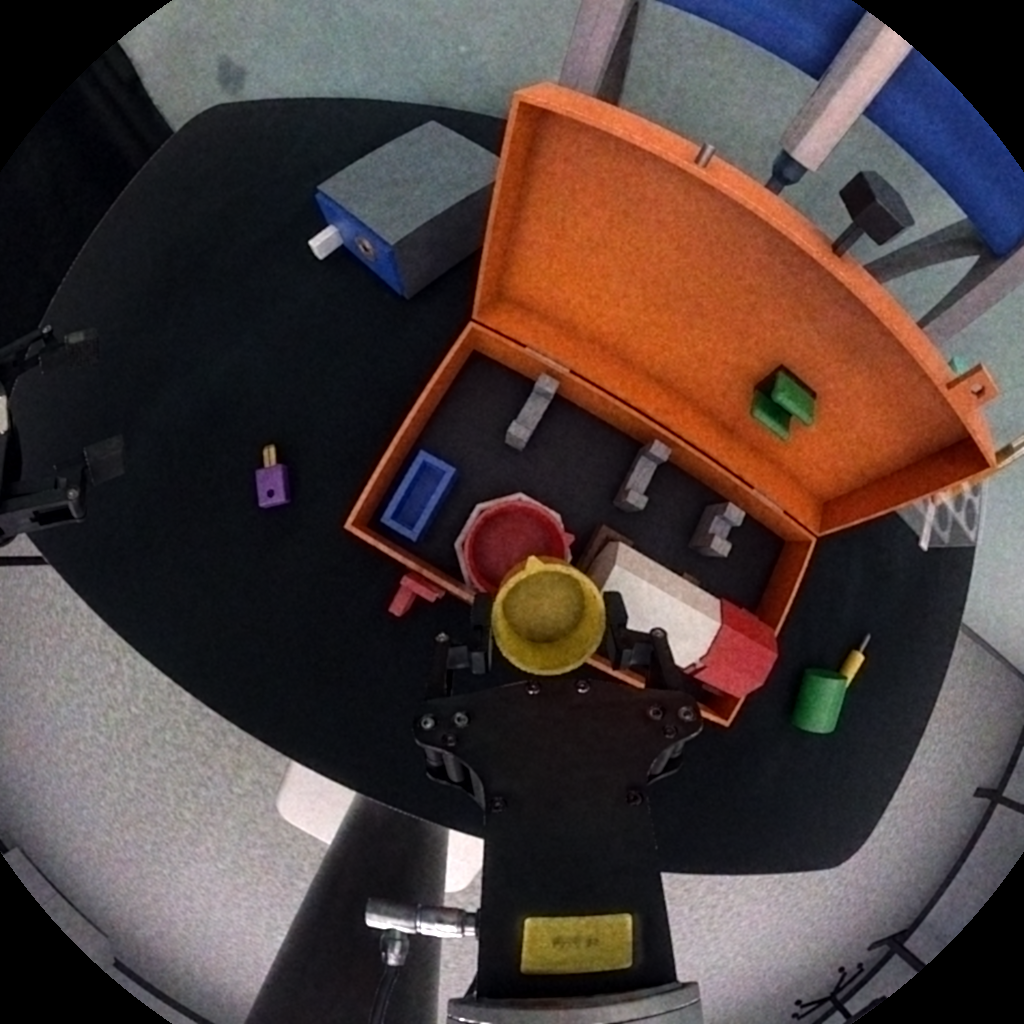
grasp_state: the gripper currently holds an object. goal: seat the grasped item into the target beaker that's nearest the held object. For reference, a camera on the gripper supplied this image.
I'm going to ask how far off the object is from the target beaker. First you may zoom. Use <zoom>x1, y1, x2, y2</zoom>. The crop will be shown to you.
<zoom>320, 390, 660, 730</zoom>
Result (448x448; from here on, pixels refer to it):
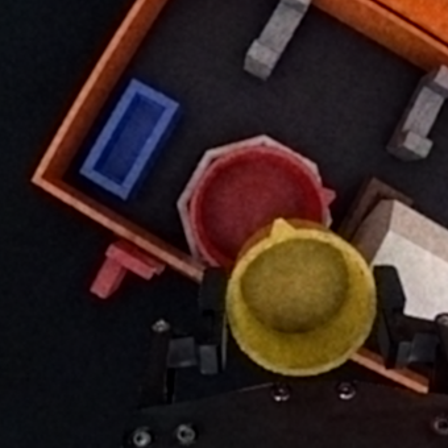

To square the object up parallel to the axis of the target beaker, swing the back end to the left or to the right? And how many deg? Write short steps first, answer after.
Leading end at (294, 280)
30 mm back along its center line: (299, 295)
If it were straight, that would be at (306, 293)
The difference has a component of 6.7 px to the left
At about 2.93 px/mm, that's 6.7 / 2.93 = 2.3 mm
Its back end leans asin(2.3 / 30) = 4° that way, so its leading end points to the right
So: right, 4°

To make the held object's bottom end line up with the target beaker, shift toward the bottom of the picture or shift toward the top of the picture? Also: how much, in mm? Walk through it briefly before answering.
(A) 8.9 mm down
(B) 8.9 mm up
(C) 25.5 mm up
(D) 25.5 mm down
Leading end at (294, 280), target beaker at (259, 214)
Gap along the axis ≈ 8.9 mm
Pushed straight in, it lands at (291, 276)
Its miss has a component of 62.8 px toward the bottom of the picture
Scale that way ≈ 2.46 px/mm
Offset = 62.8 / 2.46 = 25.5 mm
So: C

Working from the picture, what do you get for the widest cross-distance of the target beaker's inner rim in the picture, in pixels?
127 px

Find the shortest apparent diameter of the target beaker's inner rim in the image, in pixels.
123 px

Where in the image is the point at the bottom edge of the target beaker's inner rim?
(259, 277)

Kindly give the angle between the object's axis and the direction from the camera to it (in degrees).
11°

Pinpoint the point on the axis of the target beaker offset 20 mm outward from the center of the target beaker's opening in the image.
(262, 216)

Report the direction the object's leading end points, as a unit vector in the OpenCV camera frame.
[0.02, 0.03, 1.00]

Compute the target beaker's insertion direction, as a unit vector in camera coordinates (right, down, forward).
[-0.06, 0.06, 1.00]

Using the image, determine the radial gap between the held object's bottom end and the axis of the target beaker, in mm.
28.7 mm
